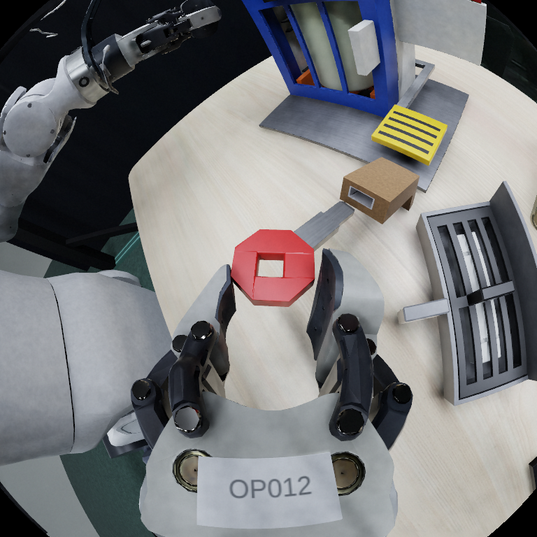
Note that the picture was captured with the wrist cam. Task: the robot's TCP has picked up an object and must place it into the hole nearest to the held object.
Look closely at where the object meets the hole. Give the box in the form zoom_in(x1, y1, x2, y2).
zoom_in(280, 150, 390, 260)
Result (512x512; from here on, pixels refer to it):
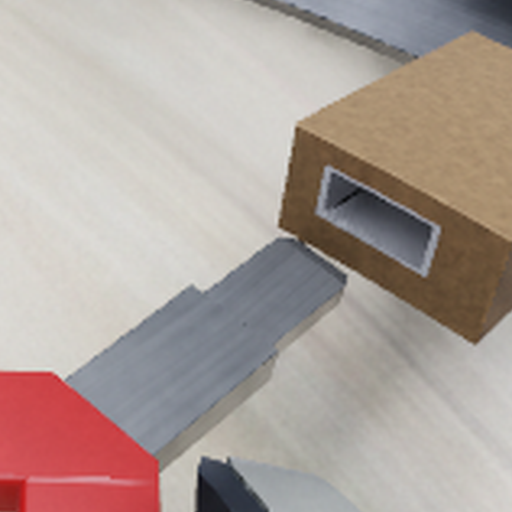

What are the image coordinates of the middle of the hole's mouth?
(376, 220)

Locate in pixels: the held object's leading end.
(320, 259)

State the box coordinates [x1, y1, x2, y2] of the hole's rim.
[322, 170, 433, 271]

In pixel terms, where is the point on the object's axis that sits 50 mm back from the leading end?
(64, 464)

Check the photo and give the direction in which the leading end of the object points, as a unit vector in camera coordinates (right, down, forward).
[0.75, -0.59, 0.29]

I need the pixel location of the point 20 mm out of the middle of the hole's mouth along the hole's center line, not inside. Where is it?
(292, 278)

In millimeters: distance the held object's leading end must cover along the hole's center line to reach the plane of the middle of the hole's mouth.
2.0 mm

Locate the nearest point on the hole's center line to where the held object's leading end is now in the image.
(368, 225)

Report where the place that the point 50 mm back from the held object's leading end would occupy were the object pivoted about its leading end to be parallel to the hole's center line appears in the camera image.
(71, 434)

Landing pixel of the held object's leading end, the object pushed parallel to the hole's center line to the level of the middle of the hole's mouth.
(328, 254)

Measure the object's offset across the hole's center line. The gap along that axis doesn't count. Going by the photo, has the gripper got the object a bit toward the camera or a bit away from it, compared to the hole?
A bit away from the camera, 10.8 mm.

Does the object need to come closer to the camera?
Yes.

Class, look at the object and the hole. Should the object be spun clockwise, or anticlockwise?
anticlockwise

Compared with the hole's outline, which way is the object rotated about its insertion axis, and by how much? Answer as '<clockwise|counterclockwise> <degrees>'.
clockwise 7

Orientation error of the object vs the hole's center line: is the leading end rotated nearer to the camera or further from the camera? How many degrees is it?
nearer, 7°
